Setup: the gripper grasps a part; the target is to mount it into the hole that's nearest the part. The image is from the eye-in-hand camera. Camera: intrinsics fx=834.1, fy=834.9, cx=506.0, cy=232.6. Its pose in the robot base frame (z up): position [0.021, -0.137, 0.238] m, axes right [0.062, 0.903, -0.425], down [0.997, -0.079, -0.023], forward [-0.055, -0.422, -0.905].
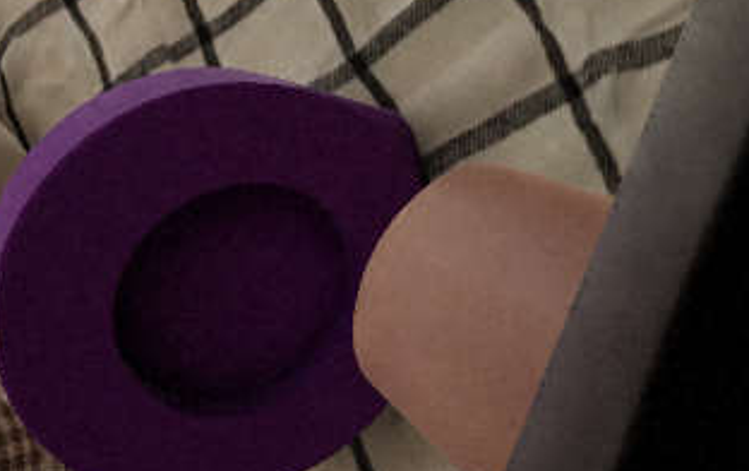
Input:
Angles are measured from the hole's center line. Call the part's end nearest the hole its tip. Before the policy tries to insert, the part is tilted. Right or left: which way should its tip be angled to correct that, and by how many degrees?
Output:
Right, 14 degrees
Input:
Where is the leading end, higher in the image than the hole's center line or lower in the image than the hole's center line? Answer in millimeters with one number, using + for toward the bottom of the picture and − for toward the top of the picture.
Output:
-13
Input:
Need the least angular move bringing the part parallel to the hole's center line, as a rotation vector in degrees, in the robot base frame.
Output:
[14, -8, 3]
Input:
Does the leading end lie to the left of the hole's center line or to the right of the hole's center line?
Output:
Right
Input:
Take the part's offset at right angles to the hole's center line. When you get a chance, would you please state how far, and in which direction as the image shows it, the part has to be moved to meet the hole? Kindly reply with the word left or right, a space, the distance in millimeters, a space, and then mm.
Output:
left 35 mm
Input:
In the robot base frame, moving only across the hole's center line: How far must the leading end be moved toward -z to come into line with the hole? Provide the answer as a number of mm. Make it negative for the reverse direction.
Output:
-25
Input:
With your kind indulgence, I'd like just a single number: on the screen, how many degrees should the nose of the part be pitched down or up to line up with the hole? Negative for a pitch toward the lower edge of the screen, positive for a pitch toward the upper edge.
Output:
-9°
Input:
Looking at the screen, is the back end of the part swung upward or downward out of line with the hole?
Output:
downward
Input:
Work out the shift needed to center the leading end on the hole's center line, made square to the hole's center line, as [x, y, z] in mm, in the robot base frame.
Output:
[17.5, -22.0, 24.7]
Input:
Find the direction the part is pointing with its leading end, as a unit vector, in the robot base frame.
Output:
[-0.45, -0.87, -0.20]
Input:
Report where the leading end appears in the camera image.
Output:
(449, 279)
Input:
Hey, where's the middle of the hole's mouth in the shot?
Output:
(248, 303)
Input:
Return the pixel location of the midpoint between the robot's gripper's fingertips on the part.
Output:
(629, 372)
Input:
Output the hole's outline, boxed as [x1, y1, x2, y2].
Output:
[113, 183, 362, 417]
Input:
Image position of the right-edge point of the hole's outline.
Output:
(363, 277)
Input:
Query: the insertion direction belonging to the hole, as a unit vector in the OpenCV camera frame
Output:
[-0.55, -0.28, 0.79]
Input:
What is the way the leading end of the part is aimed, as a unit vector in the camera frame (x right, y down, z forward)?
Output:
[-0.73, -0.37, 0.57]
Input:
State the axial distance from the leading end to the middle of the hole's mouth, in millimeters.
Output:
41 mm
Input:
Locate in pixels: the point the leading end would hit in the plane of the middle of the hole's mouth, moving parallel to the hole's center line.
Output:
(373, 230)
